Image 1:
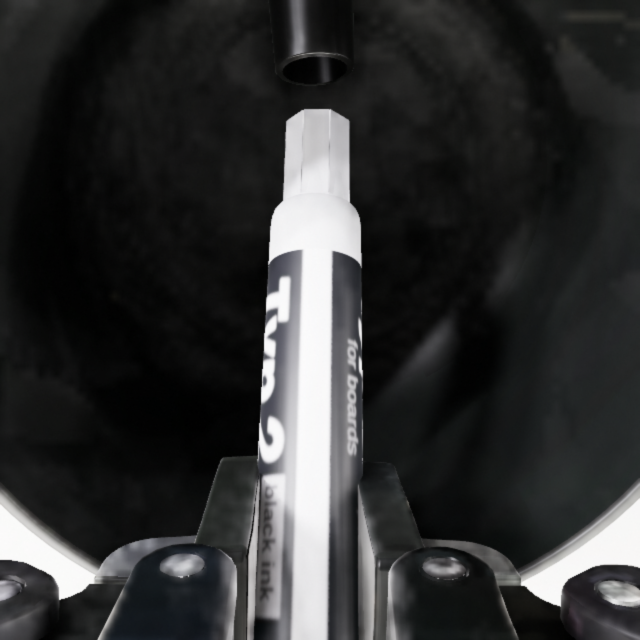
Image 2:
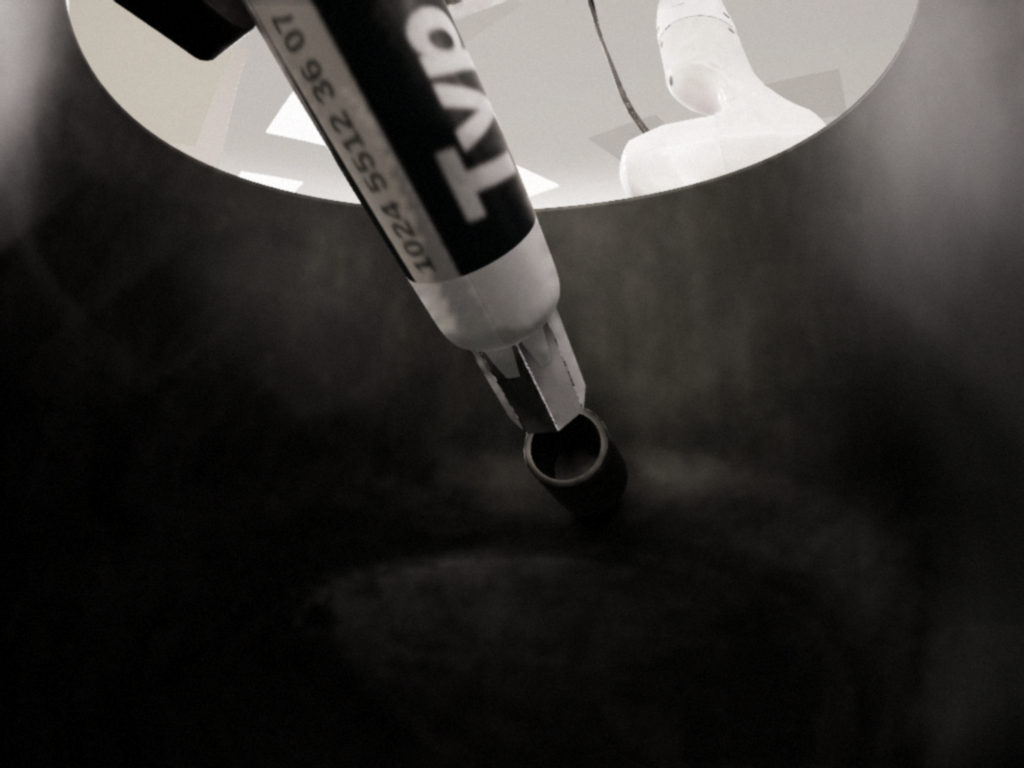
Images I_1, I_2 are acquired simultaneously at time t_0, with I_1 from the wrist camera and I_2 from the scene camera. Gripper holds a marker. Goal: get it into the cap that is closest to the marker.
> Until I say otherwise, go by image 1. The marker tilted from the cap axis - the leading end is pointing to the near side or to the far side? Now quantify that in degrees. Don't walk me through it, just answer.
Far side, 16 degrees
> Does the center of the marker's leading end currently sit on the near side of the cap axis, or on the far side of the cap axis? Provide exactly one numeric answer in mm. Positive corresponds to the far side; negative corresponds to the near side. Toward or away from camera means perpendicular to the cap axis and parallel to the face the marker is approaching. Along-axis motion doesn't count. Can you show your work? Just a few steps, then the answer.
Image 1: leading end at (318, 128), cap at (314, 70)
Image 2: leading end at (547, 401), cap at (565, 445)
Let g be the gap along the axis, d the offset away from image 1's camera, and s the offset to the right in image 1
s ≈ 0.0 mm
In image 1 it looks 10.8 mm out along the axis: 0.92 g + 0.39 d = 10.8
In image 2 it looks 7.2 mm out along the axis: 0.38 g - 0.74 d - 0.56 s = 7.2
Solving: g = 13.0 mm, d = -3.0 mm
Answer: -3.0
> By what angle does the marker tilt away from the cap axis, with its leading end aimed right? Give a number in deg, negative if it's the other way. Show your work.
Leading end at (318, 128)
50 mm back along its center line: (312, 372)
If it were straight, that would be at (333, 381)
The difference has a component of 18.8 px left
At about 5.46 px/mm, that's 18.8 / 5.46 = 3.4 mm
Its back end leans asin(3.4 / 50) = 4° that way, so its leading end points right
Answer: +4
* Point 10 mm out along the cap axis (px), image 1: (317, 118)
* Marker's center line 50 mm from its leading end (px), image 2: (392, 89)
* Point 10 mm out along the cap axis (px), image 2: (551, 426)
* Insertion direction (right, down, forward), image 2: [0.33, 0.43, 0.84]
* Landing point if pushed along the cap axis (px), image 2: (565, 429)
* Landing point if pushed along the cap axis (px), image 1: (314, 64)
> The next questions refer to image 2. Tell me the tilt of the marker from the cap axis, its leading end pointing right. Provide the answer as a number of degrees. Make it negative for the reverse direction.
+2
